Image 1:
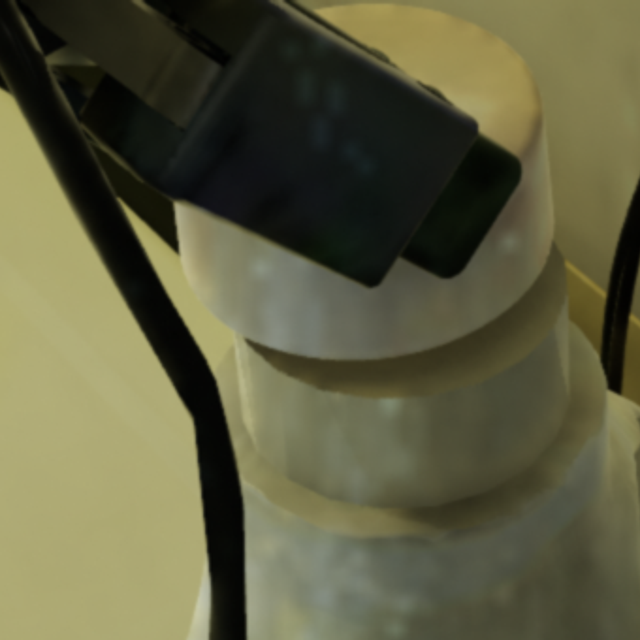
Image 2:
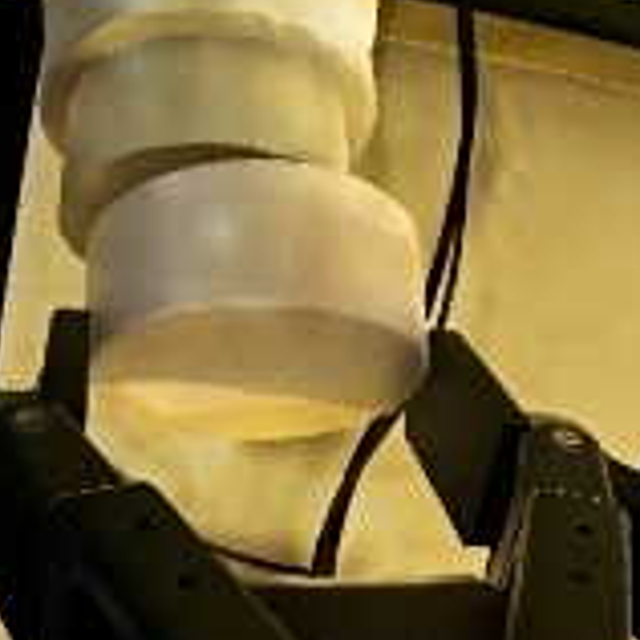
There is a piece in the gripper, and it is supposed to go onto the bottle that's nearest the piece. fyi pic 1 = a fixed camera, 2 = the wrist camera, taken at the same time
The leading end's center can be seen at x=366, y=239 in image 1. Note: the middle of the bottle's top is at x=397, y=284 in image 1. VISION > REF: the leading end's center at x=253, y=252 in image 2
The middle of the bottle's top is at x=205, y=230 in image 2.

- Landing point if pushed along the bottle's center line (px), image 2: x=252, y=236
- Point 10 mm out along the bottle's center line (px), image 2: x=204, y=278
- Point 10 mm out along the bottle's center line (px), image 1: x=394, y=237

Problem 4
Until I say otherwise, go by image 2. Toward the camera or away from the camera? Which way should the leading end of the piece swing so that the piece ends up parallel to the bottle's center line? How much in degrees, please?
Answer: Toward, 1 deg

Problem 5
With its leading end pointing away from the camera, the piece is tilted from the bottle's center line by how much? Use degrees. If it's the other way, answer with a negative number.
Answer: 1
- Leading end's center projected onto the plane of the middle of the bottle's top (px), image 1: x=367, y=255
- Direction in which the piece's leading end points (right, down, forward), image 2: [0.03, -0.87, 0.49]
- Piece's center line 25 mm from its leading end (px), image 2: x=255, y=376

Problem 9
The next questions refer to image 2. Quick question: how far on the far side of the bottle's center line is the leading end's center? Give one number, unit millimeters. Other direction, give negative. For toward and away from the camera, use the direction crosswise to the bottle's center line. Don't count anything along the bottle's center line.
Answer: 2

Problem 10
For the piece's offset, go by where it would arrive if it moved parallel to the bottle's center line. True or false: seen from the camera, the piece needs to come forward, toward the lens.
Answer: True

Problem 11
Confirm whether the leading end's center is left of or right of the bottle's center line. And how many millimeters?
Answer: Right, 9 mm

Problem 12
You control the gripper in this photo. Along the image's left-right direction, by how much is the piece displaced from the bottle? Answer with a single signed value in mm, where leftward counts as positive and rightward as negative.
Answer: -9 mm

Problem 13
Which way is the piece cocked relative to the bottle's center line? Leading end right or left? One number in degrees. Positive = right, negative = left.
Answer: -1
